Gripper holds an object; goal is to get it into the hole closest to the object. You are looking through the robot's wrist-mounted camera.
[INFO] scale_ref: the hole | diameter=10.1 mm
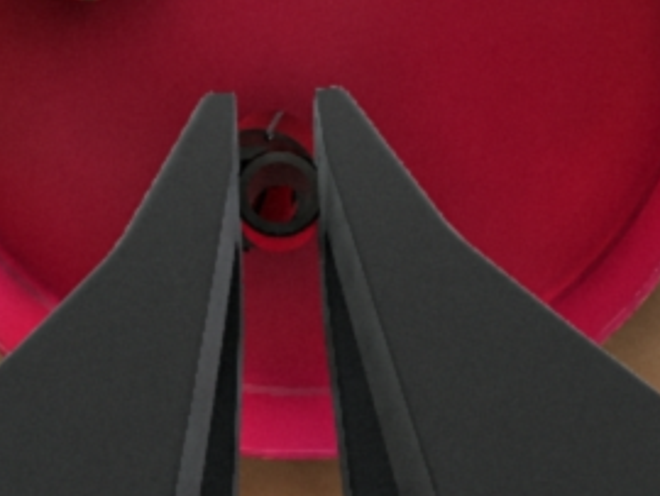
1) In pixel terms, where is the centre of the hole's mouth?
(254, 197)

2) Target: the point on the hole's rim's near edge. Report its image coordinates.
(268, 161)

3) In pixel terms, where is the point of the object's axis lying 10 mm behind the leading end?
(279, 199)

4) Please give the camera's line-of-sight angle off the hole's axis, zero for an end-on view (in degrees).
22 degrees

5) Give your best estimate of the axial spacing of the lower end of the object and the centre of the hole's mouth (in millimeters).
4.7 mm

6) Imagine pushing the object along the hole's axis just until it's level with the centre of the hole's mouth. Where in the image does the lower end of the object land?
(283, 198)

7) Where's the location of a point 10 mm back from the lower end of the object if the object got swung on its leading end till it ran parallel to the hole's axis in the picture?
(267, 244)

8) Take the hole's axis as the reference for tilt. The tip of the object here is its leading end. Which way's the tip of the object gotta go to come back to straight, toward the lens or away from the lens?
Toward

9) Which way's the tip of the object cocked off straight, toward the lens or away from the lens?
Away

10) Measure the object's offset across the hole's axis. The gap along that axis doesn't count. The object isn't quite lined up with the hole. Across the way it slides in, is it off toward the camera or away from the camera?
toward

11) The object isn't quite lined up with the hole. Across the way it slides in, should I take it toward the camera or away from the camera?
away

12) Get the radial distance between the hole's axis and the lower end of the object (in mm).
3.5 mm
